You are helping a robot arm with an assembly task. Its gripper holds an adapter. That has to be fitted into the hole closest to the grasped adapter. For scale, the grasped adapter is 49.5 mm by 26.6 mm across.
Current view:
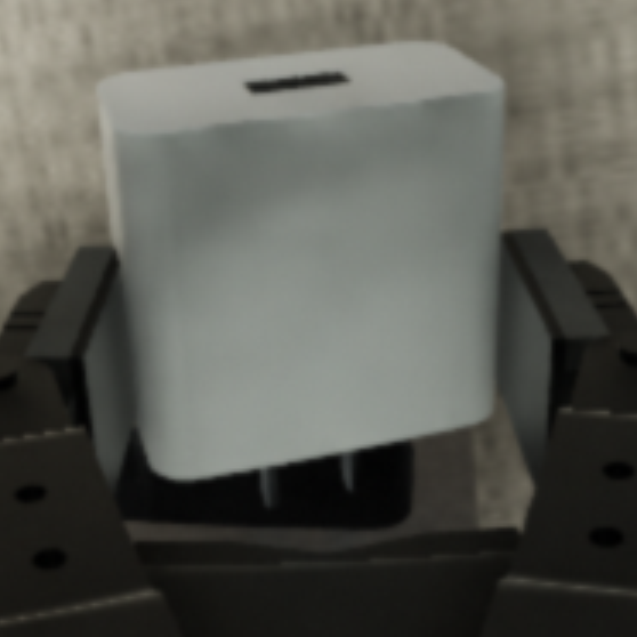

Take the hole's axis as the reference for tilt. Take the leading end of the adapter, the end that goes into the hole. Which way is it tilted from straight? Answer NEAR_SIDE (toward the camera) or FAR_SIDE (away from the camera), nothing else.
FAR_SIDE
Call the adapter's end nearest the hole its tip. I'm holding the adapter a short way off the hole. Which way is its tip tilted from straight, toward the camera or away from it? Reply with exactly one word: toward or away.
away
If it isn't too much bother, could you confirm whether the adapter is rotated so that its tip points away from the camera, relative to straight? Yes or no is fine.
Yes
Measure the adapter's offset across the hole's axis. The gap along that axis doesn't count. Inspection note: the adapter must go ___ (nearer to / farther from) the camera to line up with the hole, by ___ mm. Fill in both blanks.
Farther from, 8 mm
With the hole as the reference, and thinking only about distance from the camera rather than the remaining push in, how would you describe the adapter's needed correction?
Further from the camera
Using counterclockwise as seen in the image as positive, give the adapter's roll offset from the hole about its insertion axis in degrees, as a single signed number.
22
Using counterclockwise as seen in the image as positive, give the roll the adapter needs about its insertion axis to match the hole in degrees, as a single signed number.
-22
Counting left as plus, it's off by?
-9 mm
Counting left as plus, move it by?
9 mm
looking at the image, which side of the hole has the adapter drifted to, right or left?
right
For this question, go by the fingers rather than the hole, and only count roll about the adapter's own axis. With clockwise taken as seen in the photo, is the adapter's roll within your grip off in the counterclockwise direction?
Yes
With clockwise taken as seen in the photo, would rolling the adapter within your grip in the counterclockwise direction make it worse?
Yes
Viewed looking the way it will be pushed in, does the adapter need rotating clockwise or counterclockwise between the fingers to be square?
clockwise
